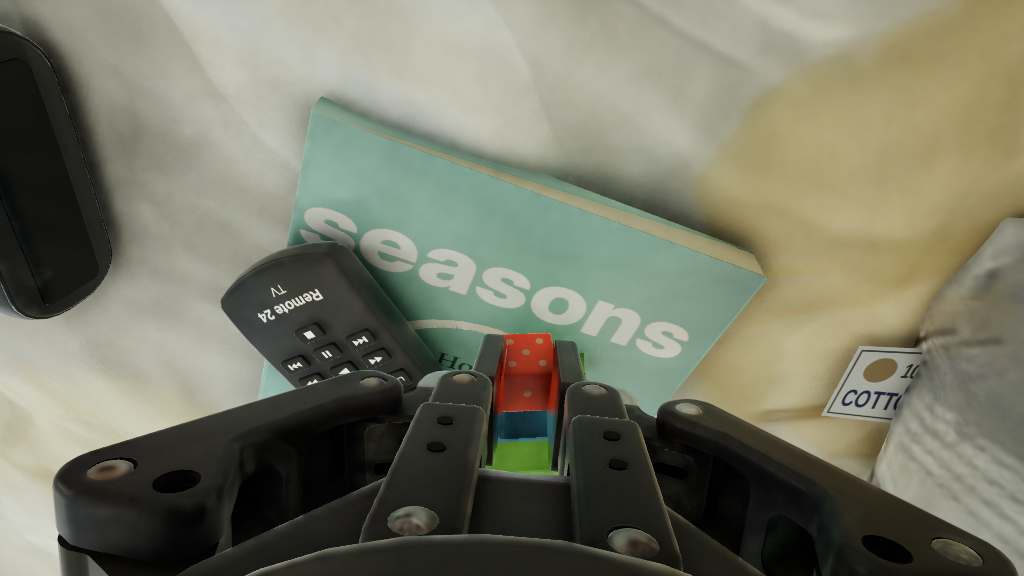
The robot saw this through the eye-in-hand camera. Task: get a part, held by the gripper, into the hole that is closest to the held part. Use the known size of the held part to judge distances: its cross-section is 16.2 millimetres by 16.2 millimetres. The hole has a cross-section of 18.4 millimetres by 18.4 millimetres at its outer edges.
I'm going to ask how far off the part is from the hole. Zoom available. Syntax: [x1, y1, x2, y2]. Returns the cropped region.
[440, 330, 590, 480]
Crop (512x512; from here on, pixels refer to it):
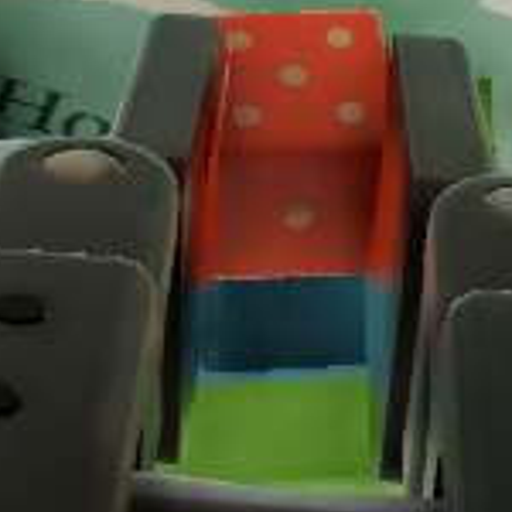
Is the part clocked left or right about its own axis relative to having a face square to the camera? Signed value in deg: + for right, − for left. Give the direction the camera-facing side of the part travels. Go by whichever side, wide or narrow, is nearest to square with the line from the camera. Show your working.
Across its leading end, its midline runs from [190, 211] to [376, 204]
Square to the camera, that would run from [190, 200] to [376, 215]
So it's rolled about 9° right
So: 9
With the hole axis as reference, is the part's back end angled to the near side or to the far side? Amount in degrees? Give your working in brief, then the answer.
Leading end at [283, 208]
10 mm back along its center line: [290, 128]
If it were straight, that would be at [264, 151]
The difference has a component of 16.7 px to the far side
At about 10.56 px/mm, that's 16.7 / 10.56 = 1.6 mm
Its back end leans asin(1.6 / 10) = 9° that way, so its leading end points to the near side
So: 9° to the far side
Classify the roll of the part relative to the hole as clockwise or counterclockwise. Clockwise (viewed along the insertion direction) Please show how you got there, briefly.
Across its leading end, its midline runs from [190, 211] to [376, 204]
Matched to the hole, that would run from [190, 203] to [376, 212]
So it's rolled about 7° counterclockwise
So: counterclockwise
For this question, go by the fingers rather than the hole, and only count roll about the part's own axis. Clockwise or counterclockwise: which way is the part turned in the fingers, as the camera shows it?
counterclockwise
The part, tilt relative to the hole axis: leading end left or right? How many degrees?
16° left
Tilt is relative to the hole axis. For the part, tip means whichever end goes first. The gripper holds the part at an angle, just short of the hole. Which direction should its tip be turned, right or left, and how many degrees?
Right, 16 degrees
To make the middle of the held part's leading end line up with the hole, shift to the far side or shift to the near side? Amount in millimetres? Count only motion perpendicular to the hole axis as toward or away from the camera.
3.4 mm to the far side
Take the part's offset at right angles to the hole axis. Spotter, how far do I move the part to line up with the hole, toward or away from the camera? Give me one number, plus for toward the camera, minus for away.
-3.4 mm
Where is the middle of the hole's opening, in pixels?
[296, 276]
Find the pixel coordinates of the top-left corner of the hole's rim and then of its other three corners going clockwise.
[203, 195], [390, 182], [396, 363], [198, 374]
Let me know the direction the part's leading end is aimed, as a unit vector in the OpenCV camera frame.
[-0.04, 0.77, 0.63]
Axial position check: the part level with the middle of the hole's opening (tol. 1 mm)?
no
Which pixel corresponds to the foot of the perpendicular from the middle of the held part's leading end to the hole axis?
[261, 179]
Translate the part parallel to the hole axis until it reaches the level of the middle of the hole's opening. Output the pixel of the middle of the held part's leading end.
[317, 304]
